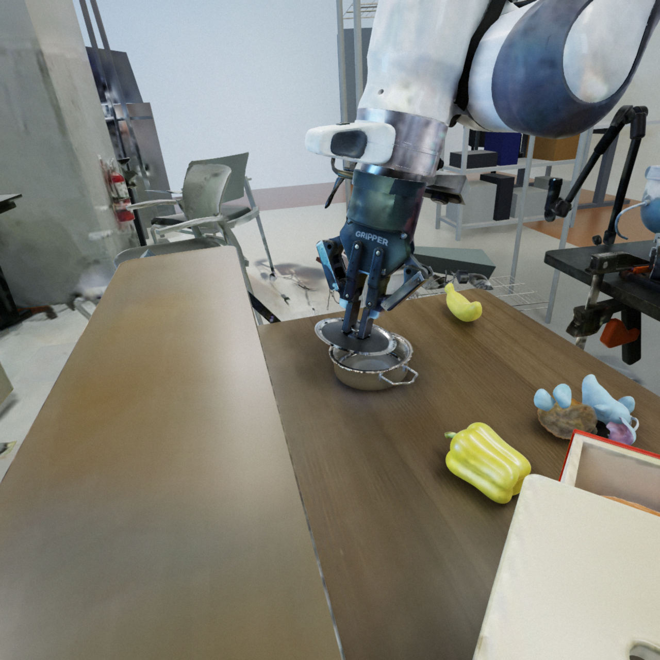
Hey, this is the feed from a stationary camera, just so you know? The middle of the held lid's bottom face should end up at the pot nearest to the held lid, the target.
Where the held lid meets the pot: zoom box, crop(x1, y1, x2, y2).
crop(260, 230, 460, 430)
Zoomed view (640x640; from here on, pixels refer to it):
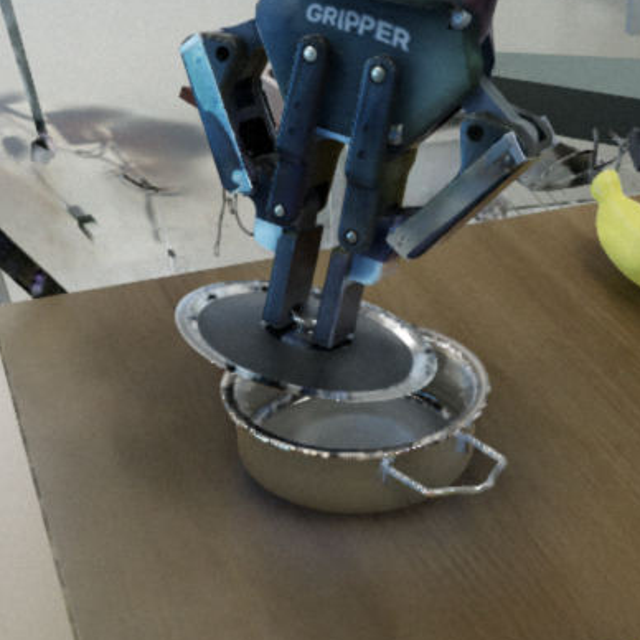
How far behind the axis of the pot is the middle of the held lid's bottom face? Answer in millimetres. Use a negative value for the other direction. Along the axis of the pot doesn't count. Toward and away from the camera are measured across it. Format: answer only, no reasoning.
2.5
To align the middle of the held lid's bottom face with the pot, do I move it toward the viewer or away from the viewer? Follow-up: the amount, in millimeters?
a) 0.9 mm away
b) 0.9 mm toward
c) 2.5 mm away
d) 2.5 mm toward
d
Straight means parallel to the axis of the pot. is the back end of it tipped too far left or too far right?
right
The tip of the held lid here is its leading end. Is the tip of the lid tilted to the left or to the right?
The tip is tilted to the left.
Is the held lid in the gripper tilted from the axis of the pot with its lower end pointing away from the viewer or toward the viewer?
toward
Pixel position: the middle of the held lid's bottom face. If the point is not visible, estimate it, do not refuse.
x=305, y=340
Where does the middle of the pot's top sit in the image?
x=353, y=380
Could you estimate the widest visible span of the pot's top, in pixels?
269 px
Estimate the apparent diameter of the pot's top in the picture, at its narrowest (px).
136 px
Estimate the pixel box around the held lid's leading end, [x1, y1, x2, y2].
[176, 285, 433, 404]
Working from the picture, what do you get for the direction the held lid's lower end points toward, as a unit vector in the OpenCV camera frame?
[-0.17, 0.90, 0.41]
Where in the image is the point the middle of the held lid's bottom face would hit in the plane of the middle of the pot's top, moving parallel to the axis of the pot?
x=306, y=378
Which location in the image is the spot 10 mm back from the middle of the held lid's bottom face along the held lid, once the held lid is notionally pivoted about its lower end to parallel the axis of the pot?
x=304, y=316
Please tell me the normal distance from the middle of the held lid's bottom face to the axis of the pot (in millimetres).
17.7 mm
